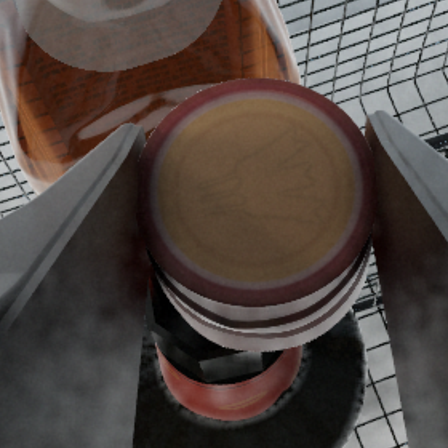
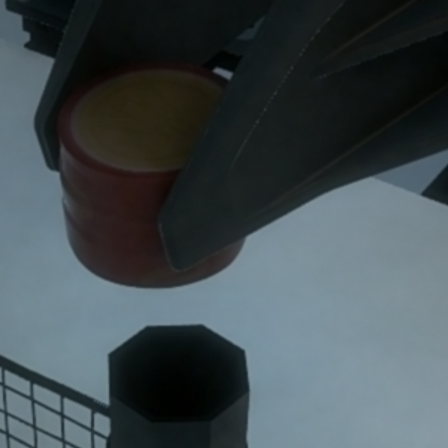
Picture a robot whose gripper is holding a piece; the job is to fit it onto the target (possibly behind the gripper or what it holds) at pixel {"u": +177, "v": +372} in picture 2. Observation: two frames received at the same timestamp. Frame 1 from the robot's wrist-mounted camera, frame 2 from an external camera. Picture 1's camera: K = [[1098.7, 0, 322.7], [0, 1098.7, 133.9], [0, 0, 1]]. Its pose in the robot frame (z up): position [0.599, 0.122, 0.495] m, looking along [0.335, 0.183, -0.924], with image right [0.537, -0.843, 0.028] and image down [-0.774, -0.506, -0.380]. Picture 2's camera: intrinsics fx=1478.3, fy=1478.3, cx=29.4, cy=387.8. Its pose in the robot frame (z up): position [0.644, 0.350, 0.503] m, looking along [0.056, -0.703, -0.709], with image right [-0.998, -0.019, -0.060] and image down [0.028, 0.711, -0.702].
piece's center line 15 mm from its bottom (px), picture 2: (155, 164)
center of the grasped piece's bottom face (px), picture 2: (157, 232)
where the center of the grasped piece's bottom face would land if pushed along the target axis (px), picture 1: (266, 291)
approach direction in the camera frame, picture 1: [-0.03, 0.38, 0.92]
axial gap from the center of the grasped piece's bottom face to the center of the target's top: 26 mm
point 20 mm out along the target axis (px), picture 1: (207, 248)
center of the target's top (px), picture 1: (216, 282)
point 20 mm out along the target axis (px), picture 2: (178, 289)
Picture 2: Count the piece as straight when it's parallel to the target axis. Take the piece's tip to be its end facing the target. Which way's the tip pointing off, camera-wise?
Away from the camera.
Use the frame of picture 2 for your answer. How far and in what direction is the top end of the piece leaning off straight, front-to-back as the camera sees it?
2° toward the camera
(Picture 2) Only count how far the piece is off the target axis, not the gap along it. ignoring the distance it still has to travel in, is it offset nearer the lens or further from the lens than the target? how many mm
further from the lens, 8 mm
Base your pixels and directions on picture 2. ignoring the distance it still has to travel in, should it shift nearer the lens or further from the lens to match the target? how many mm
nearer the lens, 8 mm
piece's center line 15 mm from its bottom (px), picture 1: (258, 212)
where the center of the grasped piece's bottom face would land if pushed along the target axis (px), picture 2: (157, 341)
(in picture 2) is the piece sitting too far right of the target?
no
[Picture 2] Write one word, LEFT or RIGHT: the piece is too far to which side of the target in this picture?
LEFT
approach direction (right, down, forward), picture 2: [0.06, 0.70, 0.71]
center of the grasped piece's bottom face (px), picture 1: (263, 247)
